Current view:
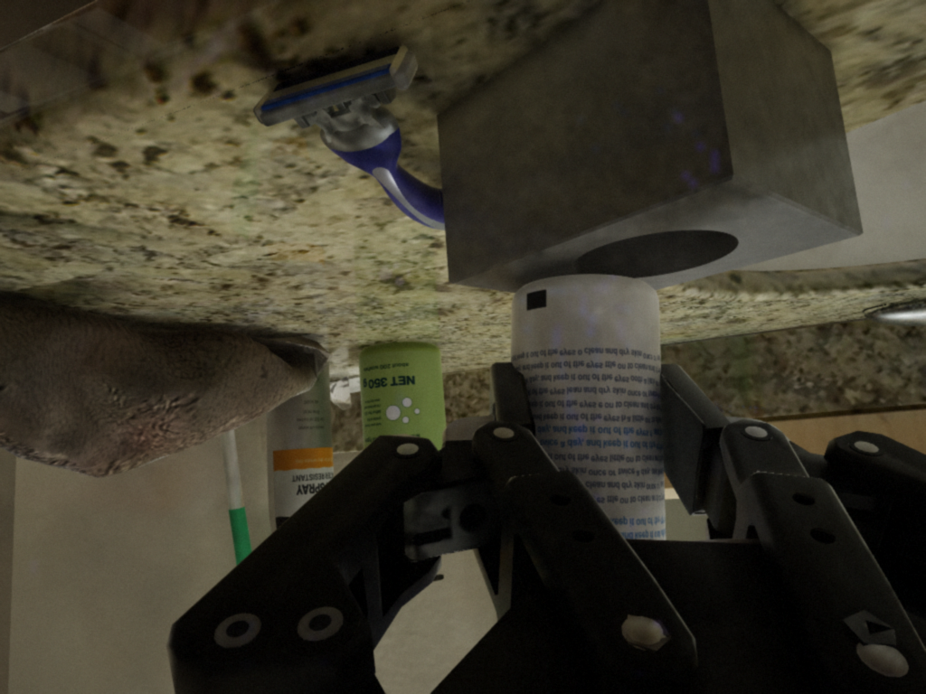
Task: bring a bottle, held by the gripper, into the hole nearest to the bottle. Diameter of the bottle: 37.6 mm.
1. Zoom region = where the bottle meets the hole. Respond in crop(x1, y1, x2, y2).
crop(340, 70, 880, 610)
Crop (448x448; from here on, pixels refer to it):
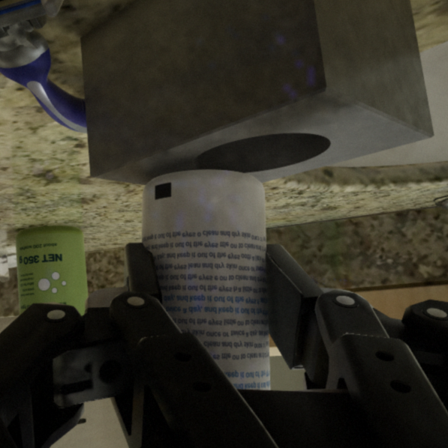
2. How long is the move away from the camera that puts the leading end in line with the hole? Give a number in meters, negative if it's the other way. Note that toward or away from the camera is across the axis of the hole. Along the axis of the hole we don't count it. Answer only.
-0.010
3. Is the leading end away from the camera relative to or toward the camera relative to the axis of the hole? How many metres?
0.010 m away
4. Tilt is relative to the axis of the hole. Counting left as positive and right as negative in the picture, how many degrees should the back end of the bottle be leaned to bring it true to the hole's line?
-5°
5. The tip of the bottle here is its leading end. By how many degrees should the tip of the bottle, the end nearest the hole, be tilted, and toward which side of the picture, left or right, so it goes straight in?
5° to the left
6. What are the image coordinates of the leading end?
(202, 182)
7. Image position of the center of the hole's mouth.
(259, 155)
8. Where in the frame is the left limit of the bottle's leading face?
(146, 184)
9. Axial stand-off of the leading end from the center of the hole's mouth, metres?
0.003 m
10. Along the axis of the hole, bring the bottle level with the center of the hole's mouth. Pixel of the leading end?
(201, 172)
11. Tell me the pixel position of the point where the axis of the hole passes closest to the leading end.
(261, 166)
